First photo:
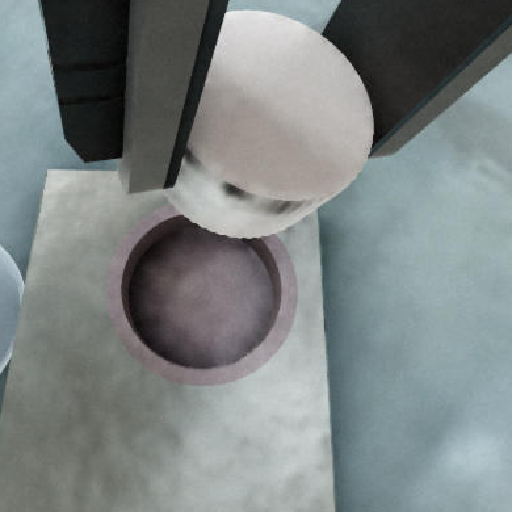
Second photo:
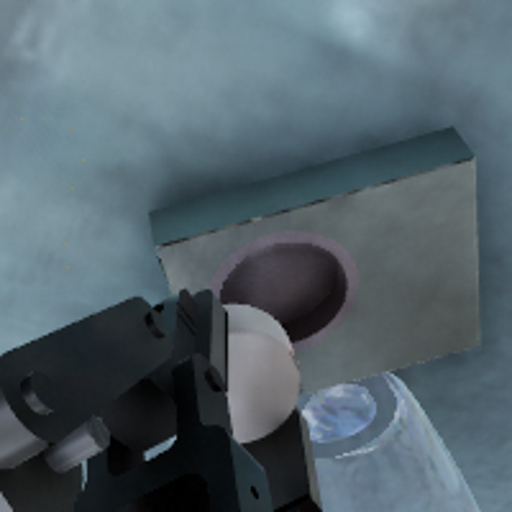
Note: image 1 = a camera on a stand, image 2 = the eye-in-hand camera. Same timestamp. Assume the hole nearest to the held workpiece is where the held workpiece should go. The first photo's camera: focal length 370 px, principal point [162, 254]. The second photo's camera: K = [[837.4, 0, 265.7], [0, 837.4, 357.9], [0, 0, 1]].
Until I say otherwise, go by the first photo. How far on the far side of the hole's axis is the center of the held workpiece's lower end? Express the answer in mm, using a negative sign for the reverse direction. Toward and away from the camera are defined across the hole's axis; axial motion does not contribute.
19

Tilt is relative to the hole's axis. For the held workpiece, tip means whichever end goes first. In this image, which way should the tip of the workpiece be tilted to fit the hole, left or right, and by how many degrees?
Right, 15 degrees

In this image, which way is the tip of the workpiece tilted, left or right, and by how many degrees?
Left, 15 degrees

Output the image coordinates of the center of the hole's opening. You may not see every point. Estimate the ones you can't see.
[199, 285]

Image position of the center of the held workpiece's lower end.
[234, 156]

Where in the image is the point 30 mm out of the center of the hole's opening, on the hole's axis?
[202, 240]

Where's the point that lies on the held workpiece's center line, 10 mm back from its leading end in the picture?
[257, 122]

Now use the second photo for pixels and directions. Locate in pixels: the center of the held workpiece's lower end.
[229, 359]

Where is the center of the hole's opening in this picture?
[284, 296]

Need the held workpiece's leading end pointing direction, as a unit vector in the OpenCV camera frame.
[-0.14, -0.46, 0.87]

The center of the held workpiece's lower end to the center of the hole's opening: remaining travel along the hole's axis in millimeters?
24 mm

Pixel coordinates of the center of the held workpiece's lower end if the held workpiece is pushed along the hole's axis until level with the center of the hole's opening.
[215, 300]

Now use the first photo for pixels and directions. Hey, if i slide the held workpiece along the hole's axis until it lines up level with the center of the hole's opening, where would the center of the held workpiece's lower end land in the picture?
[224, 211]

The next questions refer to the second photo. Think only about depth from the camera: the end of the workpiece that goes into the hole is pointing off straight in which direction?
Away from the camera

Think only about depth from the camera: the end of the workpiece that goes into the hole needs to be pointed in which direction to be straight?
Toward the camera

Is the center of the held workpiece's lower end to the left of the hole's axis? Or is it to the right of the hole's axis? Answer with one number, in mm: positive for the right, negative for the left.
-18

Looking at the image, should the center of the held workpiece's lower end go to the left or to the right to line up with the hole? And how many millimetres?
18 mm right
